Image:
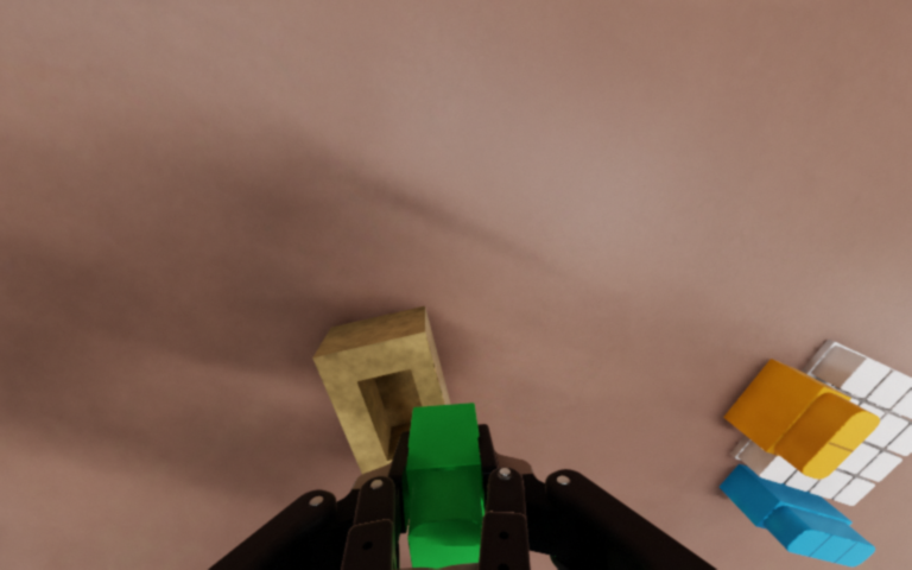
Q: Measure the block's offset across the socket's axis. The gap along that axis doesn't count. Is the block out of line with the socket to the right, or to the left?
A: right
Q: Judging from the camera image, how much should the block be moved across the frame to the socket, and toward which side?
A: 29 mm toward the left
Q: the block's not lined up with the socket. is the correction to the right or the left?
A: to the left
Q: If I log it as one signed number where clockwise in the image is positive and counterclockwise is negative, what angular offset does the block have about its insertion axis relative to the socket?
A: 8°
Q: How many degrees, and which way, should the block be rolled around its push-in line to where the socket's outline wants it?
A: 8° counterclockwise.
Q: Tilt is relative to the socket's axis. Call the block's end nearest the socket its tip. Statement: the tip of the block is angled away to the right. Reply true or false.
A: true
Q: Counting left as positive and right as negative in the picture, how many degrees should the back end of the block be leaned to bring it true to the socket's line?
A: -3°
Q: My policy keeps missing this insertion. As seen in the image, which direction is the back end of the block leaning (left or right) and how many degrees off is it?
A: Left, 3 degrees
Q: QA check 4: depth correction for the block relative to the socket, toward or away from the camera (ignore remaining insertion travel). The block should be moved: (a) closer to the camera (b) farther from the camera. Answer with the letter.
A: b
